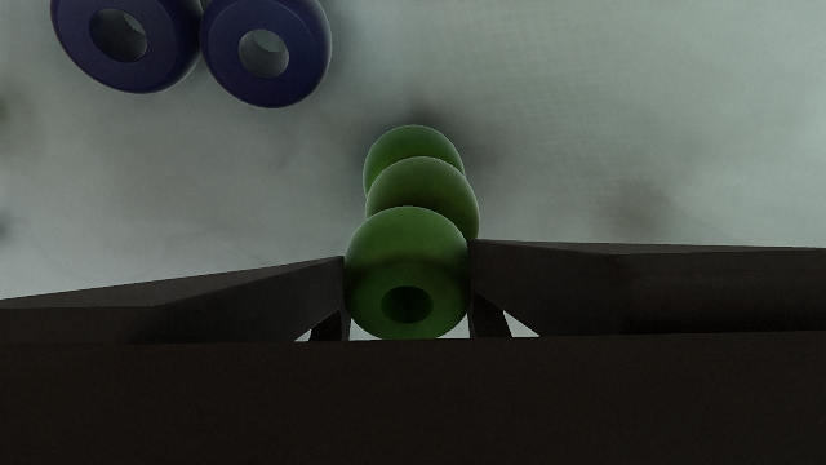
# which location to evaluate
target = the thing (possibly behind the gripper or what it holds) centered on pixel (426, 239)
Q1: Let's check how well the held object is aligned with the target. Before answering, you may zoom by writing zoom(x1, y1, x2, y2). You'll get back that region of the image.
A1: zoom(320, 110, 560, 350)
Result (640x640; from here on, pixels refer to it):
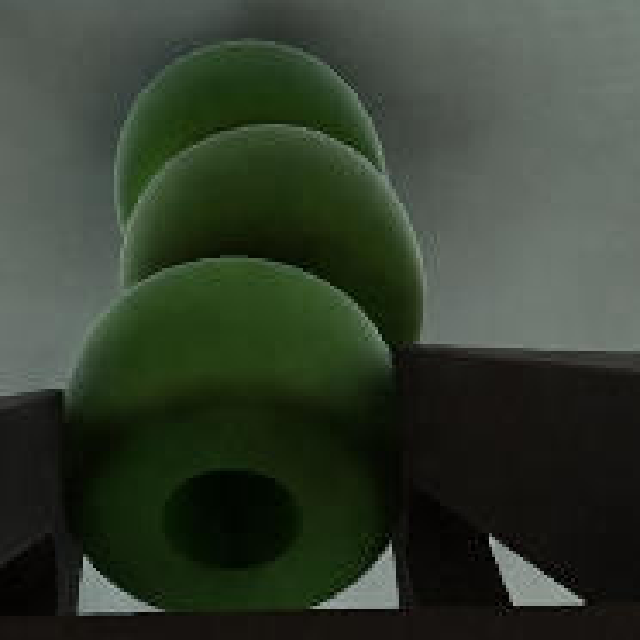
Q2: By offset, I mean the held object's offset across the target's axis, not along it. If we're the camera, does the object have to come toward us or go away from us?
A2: away from us
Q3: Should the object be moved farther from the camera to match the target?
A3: Yes
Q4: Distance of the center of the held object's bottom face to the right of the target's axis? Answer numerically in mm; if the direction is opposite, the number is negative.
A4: -4.6
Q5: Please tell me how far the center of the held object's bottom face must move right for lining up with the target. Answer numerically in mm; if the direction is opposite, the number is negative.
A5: +4.6
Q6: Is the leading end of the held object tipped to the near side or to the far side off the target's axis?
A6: far side
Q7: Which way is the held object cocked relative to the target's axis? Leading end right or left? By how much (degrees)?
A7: right, 6 degrees
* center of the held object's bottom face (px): (234, 371)
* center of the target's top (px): (283, 344)
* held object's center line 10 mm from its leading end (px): (233, 447)
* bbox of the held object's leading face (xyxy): [86, 247, 381, 479]
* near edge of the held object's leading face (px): (211, 248)
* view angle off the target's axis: 39 degrees
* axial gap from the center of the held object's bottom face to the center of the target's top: 3.5 mm
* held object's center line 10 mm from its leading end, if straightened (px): (246, 449)
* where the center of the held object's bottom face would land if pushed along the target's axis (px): (230, 345)
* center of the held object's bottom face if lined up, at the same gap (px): (288, 369)
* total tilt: 7 degrees
